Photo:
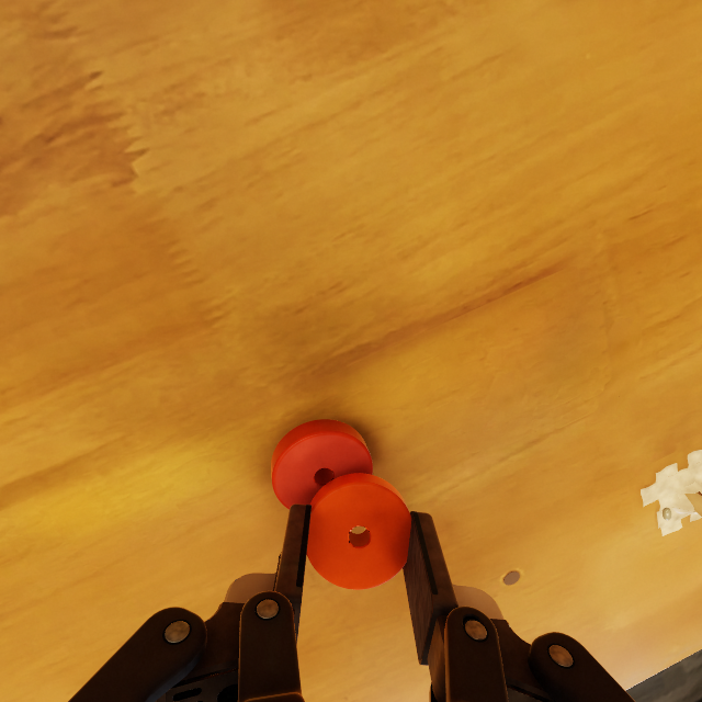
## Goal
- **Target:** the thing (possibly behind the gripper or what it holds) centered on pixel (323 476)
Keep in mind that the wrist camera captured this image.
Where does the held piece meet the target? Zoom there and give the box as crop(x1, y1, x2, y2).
crop(250, 390, 490, 630)
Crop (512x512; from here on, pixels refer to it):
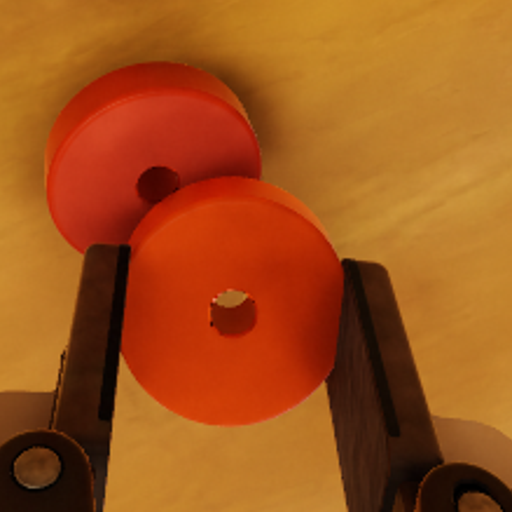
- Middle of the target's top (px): [157, 185]
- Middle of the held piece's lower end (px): [229, 284]
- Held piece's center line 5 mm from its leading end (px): [231, 299]
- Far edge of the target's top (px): [181, 267]
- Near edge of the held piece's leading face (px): [202, 178]
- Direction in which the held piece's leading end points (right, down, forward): [-0.05, -0.05, 1.00]
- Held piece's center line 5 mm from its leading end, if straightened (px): [236, 307]
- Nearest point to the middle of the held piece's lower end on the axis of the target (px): [167, 225]
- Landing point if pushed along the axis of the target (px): [215, 242]

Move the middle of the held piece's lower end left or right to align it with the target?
Left

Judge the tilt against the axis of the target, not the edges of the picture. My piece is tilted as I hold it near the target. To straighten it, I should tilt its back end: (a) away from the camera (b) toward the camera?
a

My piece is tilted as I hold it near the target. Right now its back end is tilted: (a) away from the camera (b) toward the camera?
b

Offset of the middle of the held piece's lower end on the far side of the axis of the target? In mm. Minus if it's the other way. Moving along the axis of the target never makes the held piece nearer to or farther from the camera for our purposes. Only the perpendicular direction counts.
15.5
